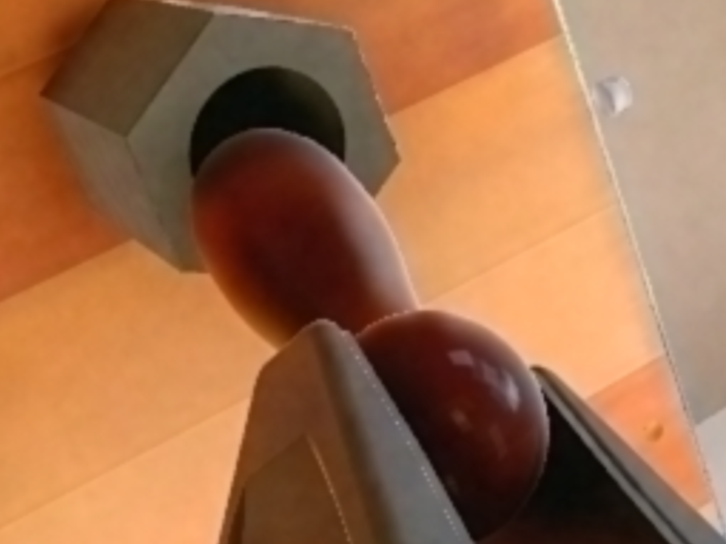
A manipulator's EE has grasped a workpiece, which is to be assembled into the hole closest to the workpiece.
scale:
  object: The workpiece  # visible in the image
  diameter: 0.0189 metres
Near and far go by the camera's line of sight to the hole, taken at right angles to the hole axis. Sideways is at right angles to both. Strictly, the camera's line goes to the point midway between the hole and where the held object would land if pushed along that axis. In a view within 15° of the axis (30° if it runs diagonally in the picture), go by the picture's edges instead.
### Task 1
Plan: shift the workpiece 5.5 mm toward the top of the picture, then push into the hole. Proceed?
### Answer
Not yet. Tilt the workpiece's rear end 9° toward the top of the picture and 4° away from the viewer, pivoting on its leading end. Then make that move, and slide it straight in.
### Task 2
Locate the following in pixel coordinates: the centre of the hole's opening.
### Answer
[269, 149]
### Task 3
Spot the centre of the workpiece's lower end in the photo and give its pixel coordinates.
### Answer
[261, 197]
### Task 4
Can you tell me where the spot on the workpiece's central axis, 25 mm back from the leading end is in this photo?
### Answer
[312, 267]
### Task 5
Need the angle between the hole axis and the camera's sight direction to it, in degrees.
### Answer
22
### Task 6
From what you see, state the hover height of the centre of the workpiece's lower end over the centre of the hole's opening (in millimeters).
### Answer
3.8
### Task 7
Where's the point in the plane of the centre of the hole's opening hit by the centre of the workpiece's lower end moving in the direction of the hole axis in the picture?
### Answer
[249, 191]
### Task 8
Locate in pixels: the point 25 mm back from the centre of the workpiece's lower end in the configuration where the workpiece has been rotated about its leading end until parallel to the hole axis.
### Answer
[345, 238]
